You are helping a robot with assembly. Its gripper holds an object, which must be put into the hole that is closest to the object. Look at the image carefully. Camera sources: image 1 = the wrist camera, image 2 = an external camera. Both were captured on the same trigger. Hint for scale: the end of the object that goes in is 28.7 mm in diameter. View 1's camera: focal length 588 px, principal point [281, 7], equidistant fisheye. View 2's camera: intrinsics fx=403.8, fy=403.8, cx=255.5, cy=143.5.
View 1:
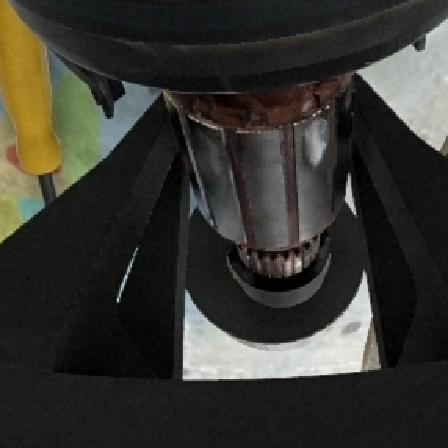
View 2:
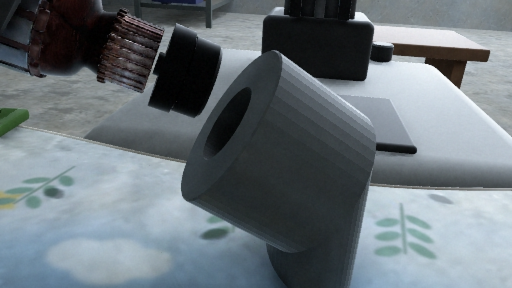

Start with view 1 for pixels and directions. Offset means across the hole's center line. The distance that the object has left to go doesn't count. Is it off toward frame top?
No

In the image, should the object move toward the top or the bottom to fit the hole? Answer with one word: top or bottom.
top

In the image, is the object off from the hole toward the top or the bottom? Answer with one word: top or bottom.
bottom

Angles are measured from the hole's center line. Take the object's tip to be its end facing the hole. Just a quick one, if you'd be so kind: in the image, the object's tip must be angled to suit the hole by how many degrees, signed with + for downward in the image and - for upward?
-12°

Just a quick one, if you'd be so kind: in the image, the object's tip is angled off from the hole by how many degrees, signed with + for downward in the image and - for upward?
+12°

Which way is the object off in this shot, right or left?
It's off to the right.

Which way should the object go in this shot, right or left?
It should go left.
